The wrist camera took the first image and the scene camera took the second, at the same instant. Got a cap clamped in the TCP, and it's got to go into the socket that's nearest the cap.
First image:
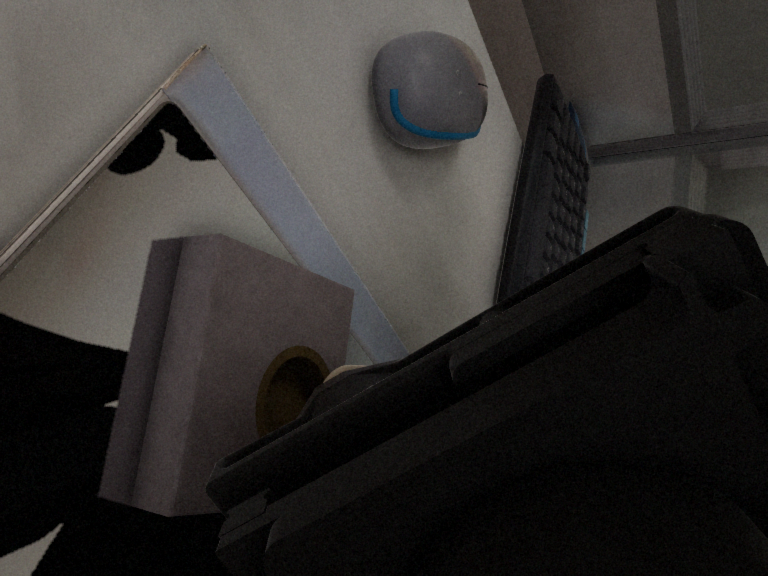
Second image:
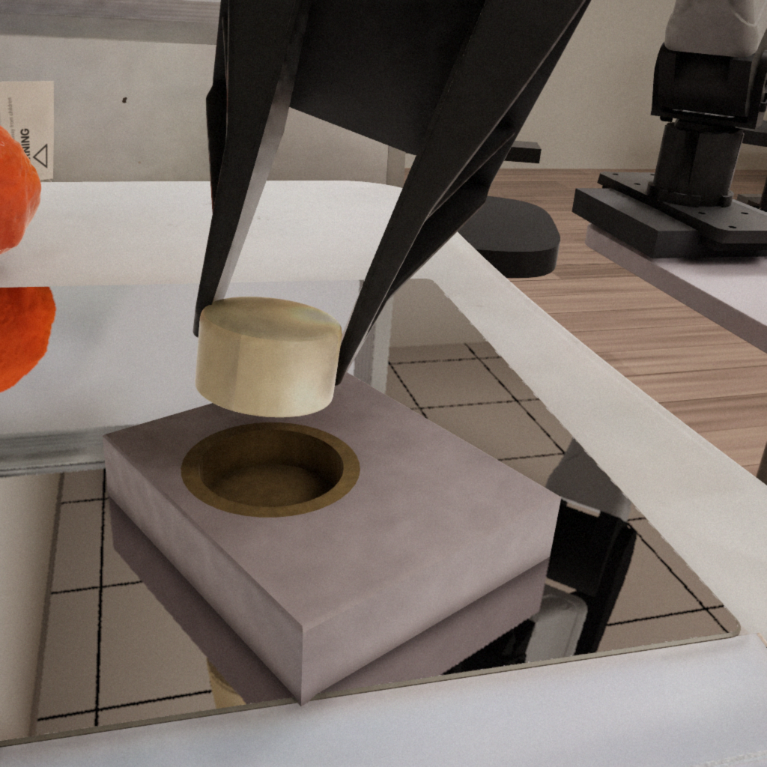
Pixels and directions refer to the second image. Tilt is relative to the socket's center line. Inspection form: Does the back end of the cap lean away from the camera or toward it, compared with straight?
The back end leans 4° away from the camera.
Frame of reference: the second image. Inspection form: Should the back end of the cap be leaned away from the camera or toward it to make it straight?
The back end should be leaned 4° toward the camera.
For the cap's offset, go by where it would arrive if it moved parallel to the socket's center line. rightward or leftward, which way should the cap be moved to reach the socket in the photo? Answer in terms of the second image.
rightward
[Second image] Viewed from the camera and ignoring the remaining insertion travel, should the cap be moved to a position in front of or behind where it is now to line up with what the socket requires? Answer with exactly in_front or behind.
behind
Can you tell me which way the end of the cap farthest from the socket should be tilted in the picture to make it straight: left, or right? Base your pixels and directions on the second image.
Left
